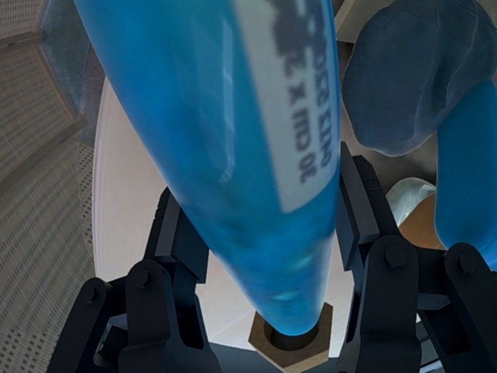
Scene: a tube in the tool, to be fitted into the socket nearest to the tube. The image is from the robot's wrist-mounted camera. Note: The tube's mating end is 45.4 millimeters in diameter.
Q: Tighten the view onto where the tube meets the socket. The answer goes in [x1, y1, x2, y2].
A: [140, 73, 440, 373]
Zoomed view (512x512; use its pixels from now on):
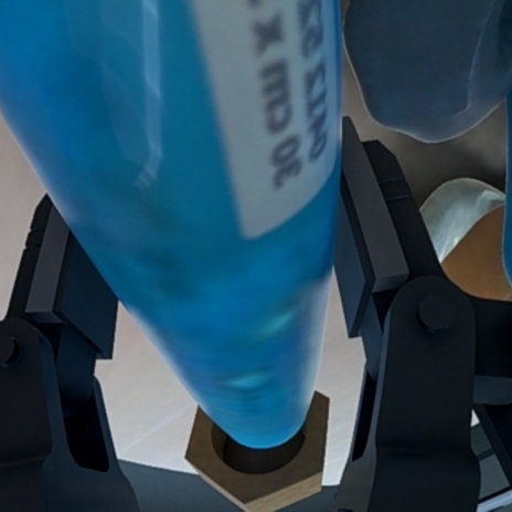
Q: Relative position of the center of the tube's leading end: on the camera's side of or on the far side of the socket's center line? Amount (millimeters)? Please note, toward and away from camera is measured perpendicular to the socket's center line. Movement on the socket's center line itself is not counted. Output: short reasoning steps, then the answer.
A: Leading end at (262, 405), socket at (258, 429)
Gap along the axis ≈ 16.7 mm
Pushed straight in, it lands at (266, 418)
Its miss has a component of 9.2 px away from the camera
Scale that way ≈ 1.73 px/mm
Offset = 9.2 / 1.73 = 5.3 mm
So: far side, 5.3 mm
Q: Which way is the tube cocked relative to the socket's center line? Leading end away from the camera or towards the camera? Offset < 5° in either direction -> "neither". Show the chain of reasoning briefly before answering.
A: If it were straight, the tube would be seen about 24° from end-on
It's seen about 14° from end-on
Its rear end leans 24 - 14 = 10° towards the camera, so its leading end points away from the camera
So: away
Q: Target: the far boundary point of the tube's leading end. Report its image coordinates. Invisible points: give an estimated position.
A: (251, 367)
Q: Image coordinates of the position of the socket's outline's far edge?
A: (247, 390)
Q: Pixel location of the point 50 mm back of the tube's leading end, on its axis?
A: (255, 375)
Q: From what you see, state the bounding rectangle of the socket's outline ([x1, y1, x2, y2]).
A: [211, 388, 306, 474]
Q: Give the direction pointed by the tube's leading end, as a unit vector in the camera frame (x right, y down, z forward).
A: [0.22, 0.67, 0.71]
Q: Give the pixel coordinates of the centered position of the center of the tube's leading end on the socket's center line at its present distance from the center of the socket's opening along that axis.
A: (254, 418)
